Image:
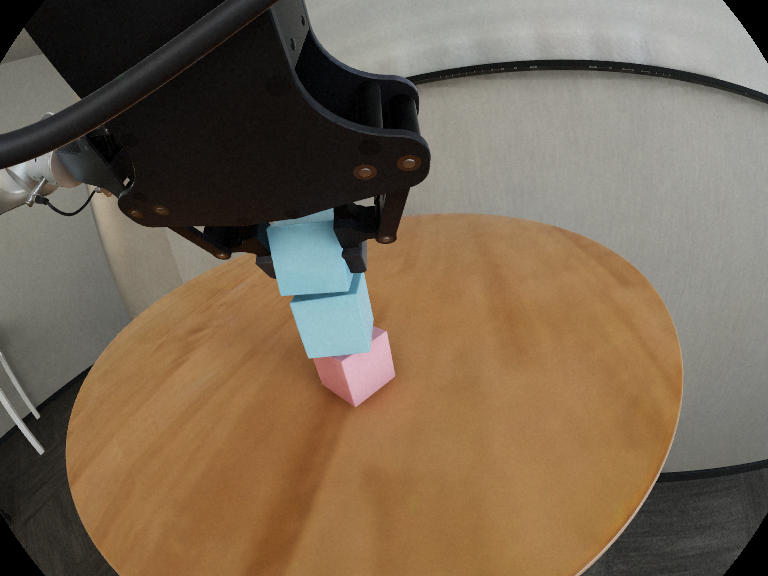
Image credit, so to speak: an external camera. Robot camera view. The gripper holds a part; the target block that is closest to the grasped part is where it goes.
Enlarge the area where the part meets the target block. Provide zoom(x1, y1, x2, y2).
zoom(250, 190, 410, 350)
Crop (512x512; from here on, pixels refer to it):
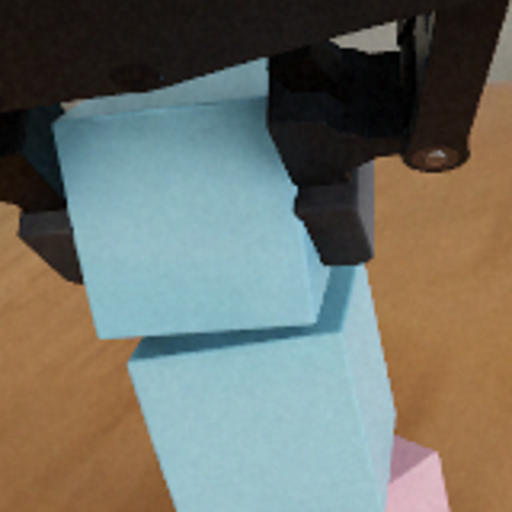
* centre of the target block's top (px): [250, 300]
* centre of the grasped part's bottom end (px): [226, 287]
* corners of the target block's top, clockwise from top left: [178, 276], [362, 247], [343, 331], [123, 362]
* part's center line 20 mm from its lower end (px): [203, 153]
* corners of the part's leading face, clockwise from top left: [155, 257], [340, 241], [316, 326], [96, 341]
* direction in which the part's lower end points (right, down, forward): [0.09, 0.90, 0.42]
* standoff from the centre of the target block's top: 3 mm
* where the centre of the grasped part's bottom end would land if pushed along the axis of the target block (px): [230, 303]
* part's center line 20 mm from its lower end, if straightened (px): [193, 154]

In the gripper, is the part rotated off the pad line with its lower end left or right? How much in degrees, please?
0.0°

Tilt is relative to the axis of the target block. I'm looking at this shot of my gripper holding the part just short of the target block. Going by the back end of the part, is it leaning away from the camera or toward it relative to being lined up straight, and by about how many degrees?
Toward the camera, 2.2°

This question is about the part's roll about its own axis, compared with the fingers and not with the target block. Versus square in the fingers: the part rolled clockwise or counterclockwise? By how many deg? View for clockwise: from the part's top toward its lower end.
0.6° counterclockwise

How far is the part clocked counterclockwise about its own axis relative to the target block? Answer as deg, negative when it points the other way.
0.0

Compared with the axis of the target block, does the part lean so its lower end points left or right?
left

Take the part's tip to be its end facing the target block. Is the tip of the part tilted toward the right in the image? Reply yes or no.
no

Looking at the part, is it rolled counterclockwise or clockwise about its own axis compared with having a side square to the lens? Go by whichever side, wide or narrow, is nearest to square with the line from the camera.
clockwise
